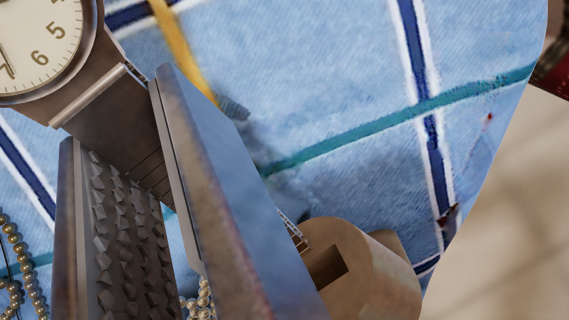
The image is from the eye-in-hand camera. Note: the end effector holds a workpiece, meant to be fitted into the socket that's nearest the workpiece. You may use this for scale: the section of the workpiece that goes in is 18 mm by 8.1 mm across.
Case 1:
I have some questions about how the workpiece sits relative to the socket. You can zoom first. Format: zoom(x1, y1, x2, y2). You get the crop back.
zoom(200, 160, 360, 320)
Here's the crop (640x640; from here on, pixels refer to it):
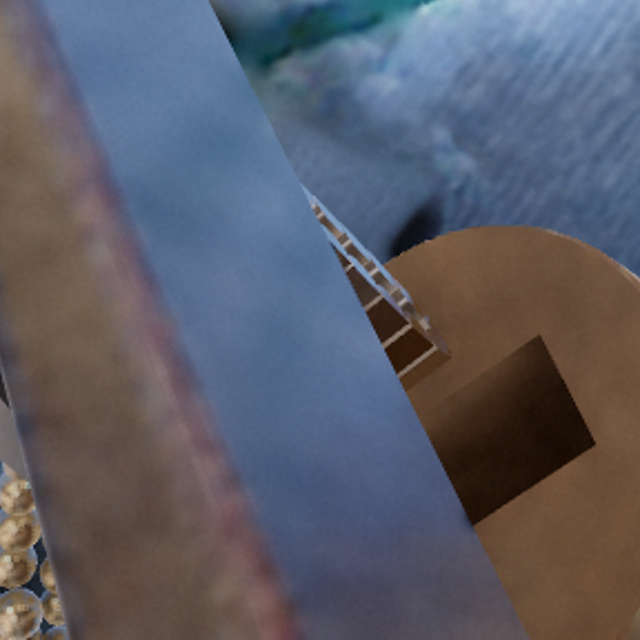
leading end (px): (355, 415)
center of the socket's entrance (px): (469, 454)
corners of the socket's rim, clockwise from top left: (350, 463), (539, 333), (596, 444), (397, 576)
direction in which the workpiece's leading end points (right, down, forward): [0.54, 0.61, 0.58]
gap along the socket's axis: 21.2 mm

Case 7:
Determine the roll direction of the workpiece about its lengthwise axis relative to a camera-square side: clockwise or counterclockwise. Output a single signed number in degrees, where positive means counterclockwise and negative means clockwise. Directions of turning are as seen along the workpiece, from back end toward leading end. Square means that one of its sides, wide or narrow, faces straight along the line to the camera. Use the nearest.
-17

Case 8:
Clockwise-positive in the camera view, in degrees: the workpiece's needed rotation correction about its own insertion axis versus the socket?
7°

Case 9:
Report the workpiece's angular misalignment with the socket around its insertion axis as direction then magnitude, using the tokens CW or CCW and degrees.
CCW 7

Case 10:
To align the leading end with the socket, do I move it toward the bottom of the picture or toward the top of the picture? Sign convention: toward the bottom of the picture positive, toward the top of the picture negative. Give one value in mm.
-0.8

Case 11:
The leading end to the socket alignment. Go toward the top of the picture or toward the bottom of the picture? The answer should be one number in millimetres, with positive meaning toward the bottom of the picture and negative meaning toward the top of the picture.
-0.8

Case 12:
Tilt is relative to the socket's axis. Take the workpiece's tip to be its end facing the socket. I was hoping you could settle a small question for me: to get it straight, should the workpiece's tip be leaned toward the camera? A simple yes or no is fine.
No

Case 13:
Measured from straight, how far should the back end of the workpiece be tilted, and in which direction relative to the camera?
9°, toward the camera

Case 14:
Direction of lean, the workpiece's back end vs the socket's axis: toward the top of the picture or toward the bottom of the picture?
up

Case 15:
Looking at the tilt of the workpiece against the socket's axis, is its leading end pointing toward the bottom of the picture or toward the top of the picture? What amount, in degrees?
13° down

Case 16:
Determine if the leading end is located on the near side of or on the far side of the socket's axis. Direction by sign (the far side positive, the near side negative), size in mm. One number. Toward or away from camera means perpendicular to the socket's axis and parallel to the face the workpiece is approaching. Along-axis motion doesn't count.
-2.1
